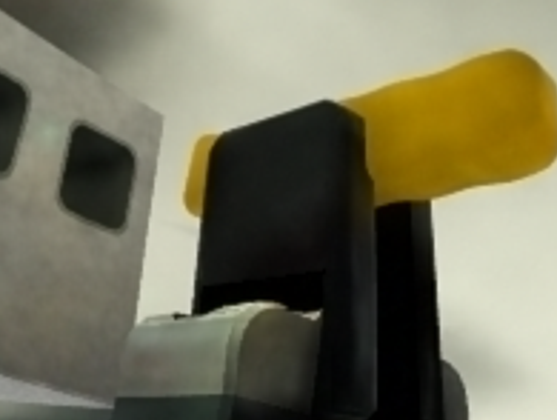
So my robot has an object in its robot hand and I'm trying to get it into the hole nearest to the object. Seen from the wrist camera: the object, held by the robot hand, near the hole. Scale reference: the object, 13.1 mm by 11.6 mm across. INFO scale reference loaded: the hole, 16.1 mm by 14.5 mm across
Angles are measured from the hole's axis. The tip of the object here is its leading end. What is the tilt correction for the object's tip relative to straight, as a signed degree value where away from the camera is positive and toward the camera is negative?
-3°

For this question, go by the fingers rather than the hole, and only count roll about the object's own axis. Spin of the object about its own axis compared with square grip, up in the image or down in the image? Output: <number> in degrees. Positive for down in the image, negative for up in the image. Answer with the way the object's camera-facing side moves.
-2

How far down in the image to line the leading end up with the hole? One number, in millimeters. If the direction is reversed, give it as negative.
-5.3

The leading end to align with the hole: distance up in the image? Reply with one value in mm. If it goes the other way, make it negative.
+5.3

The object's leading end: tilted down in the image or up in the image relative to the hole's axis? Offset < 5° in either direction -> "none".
none

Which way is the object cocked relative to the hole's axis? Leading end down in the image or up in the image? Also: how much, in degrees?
up, 2°

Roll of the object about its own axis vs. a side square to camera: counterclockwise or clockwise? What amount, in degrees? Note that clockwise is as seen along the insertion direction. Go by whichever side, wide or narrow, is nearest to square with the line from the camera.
clockwise, 30°

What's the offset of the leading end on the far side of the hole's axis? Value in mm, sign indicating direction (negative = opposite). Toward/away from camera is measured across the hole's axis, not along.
-3.2

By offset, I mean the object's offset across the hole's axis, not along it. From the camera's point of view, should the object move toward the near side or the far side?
Toward the far side.

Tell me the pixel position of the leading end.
(205, 186)

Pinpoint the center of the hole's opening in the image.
(99, 177)

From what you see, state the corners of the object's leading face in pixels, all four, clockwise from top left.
(188, 136), (233, 164), (222, 234), (173, 210)

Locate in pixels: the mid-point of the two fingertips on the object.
(314, 146)

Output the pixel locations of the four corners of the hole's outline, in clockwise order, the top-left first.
(75, 117), (136, 152), (123, 236), (57, 204)

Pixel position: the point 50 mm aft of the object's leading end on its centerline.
(532, 108)

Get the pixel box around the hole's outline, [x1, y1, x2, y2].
[57, 117, 136, 236]

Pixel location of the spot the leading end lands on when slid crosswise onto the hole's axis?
(208, 148)

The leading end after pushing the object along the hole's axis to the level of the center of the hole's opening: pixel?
(93, 211)

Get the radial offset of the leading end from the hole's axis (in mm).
6.2 mm
